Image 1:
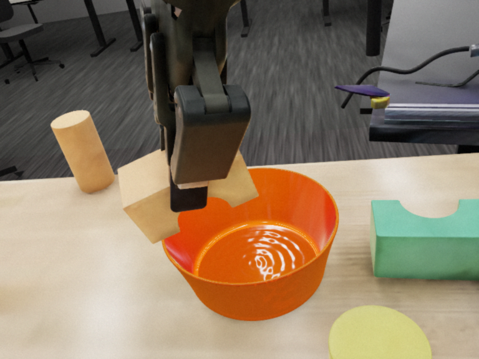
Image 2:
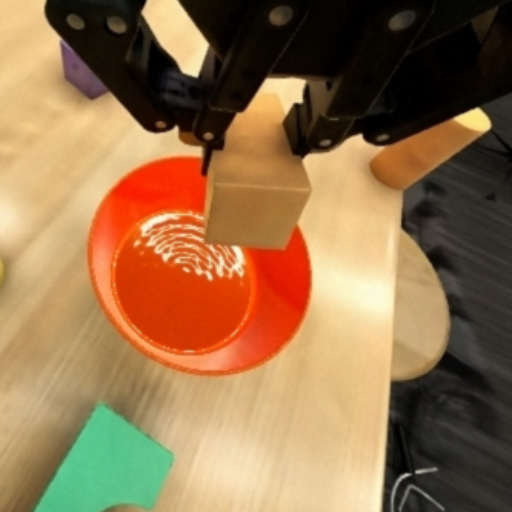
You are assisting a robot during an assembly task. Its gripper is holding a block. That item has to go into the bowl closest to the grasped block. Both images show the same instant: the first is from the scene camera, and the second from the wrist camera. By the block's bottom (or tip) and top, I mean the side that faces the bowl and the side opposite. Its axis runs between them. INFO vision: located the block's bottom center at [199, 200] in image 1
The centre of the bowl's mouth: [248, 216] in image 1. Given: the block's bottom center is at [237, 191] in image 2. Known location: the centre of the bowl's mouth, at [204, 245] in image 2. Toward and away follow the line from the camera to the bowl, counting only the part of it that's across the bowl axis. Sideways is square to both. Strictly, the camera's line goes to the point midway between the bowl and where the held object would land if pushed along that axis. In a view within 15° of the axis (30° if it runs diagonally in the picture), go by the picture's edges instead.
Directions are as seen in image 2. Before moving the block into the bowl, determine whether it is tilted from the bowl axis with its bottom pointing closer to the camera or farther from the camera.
closer

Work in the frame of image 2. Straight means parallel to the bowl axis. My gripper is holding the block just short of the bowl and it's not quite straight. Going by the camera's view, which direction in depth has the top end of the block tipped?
Away from the camera

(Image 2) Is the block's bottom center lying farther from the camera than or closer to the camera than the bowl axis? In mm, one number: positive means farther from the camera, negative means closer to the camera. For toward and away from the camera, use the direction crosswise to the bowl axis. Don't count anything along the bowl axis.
31.7

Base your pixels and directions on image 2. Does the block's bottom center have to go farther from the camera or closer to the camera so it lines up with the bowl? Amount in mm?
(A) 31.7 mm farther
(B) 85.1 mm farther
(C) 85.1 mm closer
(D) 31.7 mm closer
D

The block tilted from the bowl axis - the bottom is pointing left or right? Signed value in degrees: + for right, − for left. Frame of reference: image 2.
13.5

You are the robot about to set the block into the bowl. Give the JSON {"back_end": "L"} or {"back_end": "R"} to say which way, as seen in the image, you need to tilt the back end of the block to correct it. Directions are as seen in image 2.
{"back_end": "R"}
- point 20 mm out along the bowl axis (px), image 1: [243, 192]
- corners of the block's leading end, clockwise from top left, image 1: [145, 205], [242, 161], [259, 196], [152, 244]
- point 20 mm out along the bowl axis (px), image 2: [216, 228]
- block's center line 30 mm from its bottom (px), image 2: [248, 146]
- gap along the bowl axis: 13.5 mm
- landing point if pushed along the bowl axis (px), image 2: [229, 203]
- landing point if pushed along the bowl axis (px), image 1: [203, 216]
